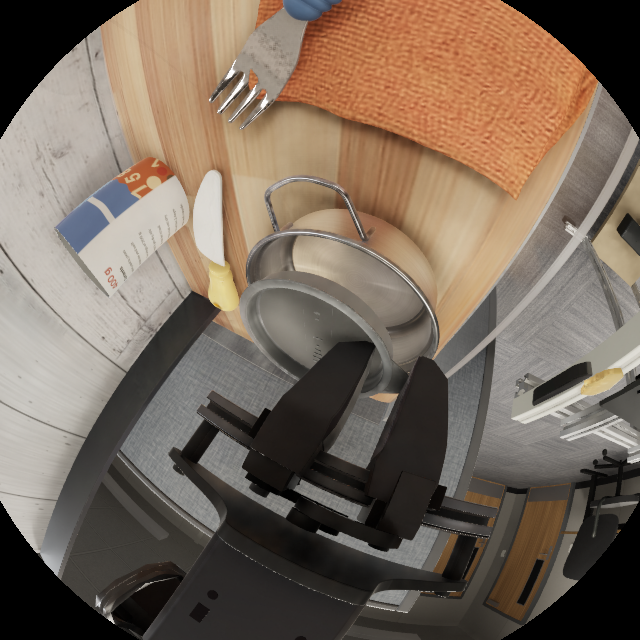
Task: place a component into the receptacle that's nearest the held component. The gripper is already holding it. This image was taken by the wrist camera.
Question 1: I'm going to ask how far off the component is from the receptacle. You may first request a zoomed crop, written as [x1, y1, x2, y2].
[230, 70, 590, 430]
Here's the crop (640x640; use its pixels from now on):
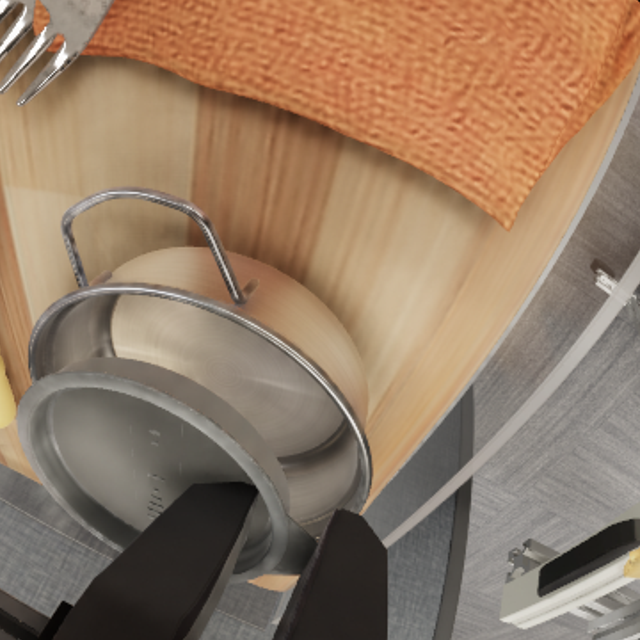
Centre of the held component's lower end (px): (156, 470)
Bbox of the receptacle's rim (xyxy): [33, 296, 361, 542]
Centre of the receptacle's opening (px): (181, 447)
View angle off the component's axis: 57°
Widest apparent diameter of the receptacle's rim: 359 px
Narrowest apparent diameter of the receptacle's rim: 200 px
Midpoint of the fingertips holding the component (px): (284, 528)
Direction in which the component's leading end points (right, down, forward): [0.45, -0.67, 0.59]
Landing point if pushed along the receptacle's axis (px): (185, 420)
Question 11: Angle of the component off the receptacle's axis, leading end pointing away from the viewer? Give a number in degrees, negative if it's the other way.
7
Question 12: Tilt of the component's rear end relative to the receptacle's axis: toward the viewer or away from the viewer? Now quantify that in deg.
7° toward
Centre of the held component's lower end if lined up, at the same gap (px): (155, 495)
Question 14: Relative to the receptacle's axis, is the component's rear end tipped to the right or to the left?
Left
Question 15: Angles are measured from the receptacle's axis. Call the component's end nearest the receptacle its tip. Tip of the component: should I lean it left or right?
Left.
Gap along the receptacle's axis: 16 mm
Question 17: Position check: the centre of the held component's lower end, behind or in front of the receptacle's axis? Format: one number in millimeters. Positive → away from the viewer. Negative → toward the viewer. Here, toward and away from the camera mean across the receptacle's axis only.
-12
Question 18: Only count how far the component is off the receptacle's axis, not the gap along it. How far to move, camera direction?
12 mm away from the camera.
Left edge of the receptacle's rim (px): (32, 363)
